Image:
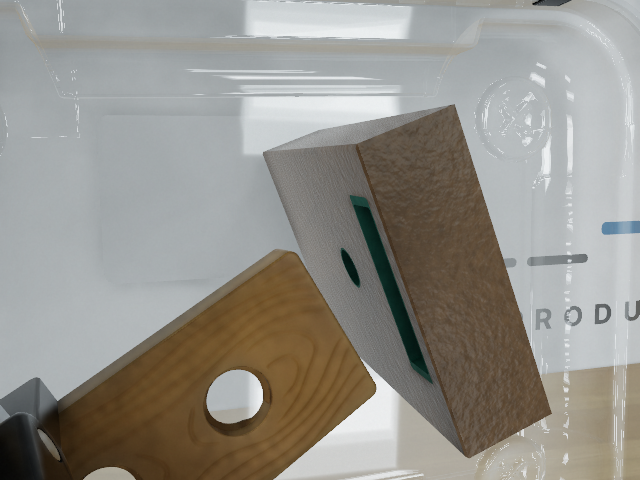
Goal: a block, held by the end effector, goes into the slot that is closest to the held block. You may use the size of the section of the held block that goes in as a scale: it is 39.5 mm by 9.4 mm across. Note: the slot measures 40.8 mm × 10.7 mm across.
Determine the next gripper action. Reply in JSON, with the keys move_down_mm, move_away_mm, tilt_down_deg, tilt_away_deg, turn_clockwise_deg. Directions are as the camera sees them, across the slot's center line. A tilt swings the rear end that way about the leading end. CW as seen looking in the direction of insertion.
{"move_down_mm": -0.2, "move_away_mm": -3.3, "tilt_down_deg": -12, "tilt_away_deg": 5, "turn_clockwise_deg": -1}
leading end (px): (330, 318)
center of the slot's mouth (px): (390, 289)
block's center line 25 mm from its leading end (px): (240, 387)
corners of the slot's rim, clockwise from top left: (353, 204), (369, 207), (429, 375), (410, 360)
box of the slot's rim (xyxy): [353, 204, 429, 375]
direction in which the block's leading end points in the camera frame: [0.77, -0.55, 0.30]
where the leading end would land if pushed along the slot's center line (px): (387, 291)
